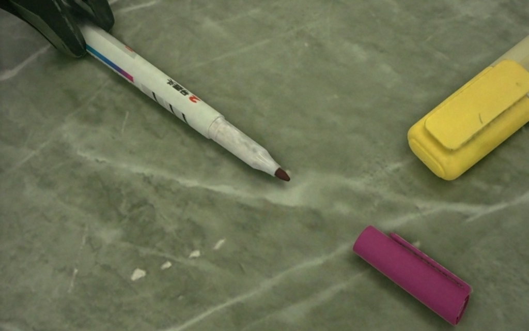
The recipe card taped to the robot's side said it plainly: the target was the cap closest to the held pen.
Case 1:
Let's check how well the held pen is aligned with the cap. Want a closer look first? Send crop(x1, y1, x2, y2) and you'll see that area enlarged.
crop(200, 100, 410, 310)
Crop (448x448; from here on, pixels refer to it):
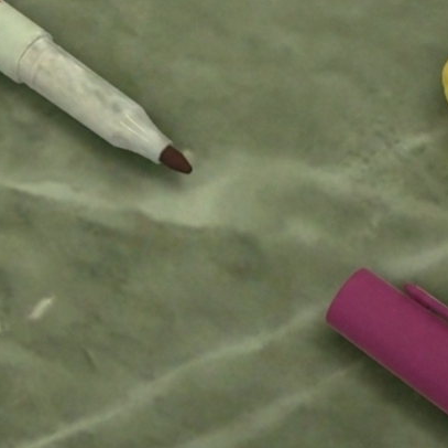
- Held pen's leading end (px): (191,171)
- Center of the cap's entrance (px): (345,295)
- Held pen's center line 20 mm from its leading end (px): (100,106)
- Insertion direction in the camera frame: [0.76, 0.54, -0.36]
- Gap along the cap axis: 0.0337 m
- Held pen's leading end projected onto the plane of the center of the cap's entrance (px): (354,288)
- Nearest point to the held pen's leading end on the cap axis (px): (182,177)
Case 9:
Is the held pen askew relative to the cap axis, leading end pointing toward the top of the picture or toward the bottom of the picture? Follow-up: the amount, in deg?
0°
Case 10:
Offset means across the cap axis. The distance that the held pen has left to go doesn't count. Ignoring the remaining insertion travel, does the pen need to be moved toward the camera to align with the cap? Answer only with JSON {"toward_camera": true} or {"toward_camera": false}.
{"toward_camera": true}
